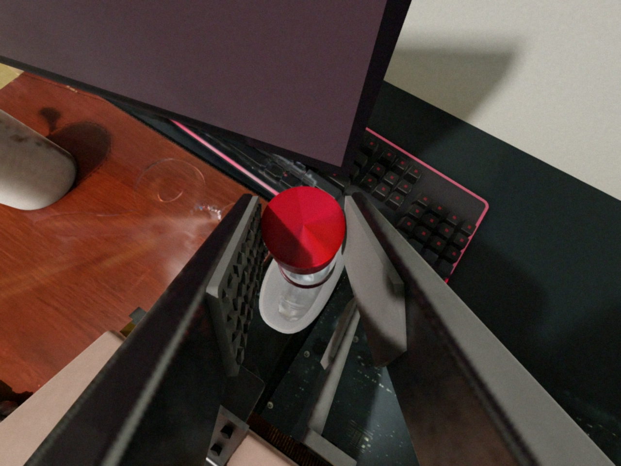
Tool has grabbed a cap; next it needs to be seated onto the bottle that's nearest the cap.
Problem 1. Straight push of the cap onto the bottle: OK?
Not yet. Shift the cap 2 mm right and 5 mm down in the image. Then push it straight on.
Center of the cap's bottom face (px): (303, 237)
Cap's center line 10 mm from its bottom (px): (303, 231)
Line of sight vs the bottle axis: 11.8°
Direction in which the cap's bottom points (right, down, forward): [-0.03, 0.27, 0.96]
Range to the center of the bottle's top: 10.0 cm
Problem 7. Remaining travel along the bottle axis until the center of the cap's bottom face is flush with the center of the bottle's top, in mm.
Hard to tell when looking along the axis: probably 0 to 5 mm. A side view would settle it.
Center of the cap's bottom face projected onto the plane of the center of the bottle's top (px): (303, 239)
